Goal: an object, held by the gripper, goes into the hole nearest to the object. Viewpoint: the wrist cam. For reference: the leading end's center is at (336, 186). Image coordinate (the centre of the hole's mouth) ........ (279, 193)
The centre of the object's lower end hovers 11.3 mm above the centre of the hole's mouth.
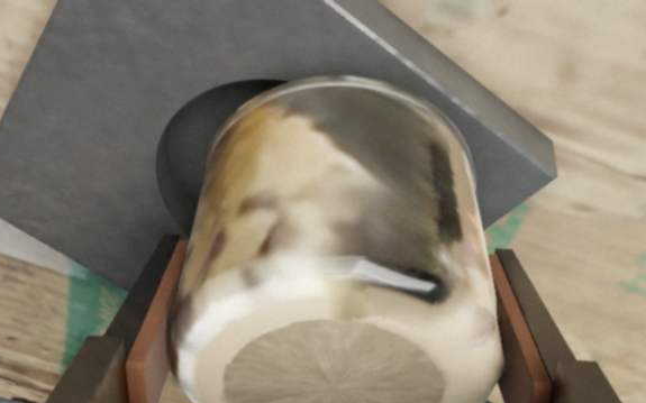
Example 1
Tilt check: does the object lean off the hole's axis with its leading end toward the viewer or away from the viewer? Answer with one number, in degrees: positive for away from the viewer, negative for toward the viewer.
0
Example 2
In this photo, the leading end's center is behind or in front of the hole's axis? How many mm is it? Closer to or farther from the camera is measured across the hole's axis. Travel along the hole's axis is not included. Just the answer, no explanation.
in front, 16.9 mm
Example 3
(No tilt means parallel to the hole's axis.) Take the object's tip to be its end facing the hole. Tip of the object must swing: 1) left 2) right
2
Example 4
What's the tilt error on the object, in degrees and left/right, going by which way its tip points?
7° left
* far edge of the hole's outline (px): (259, 277)
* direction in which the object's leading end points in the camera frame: [0.06, -0.69, 0.73]
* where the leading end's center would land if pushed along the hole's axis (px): (342, 160)
